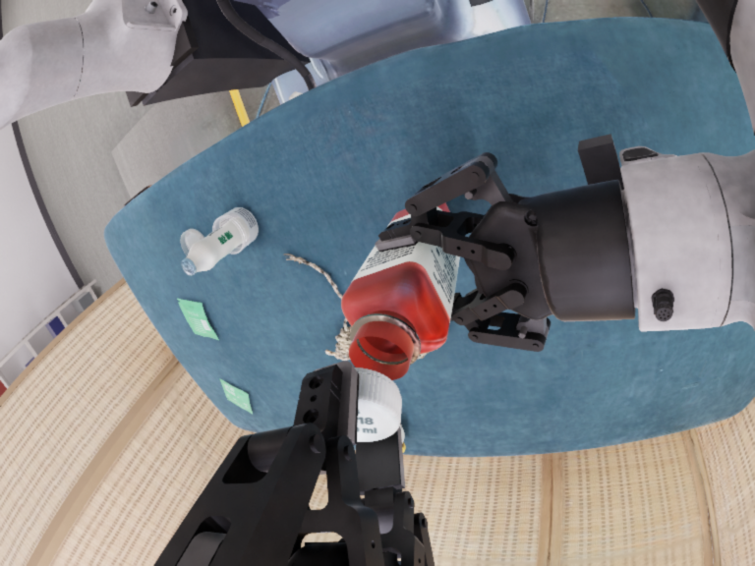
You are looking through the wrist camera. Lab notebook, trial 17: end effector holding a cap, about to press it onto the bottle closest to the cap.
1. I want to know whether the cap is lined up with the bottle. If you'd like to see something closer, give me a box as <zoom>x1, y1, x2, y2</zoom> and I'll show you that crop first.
<zoom>250, 240, 480, 470</zoom>
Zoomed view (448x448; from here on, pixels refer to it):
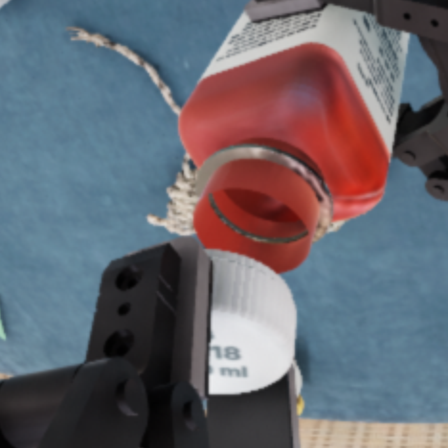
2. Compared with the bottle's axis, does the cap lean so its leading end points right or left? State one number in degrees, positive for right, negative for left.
-11
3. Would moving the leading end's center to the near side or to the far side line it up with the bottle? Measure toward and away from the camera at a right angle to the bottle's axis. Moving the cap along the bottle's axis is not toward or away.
far side
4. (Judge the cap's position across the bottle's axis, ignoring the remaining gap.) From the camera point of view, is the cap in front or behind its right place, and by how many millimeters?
In front, 7 mm
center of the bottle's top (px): (262, 203)
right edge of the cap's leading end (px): (289, 314)
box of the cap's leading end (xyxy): [136, 247, 292, 339]
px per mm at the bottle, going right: 3.3
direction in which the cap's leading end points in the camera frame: [0.08, -0.57, 0.82]
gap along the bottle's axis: 43 mm
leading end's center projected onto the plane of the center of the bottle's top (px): (259, 185)
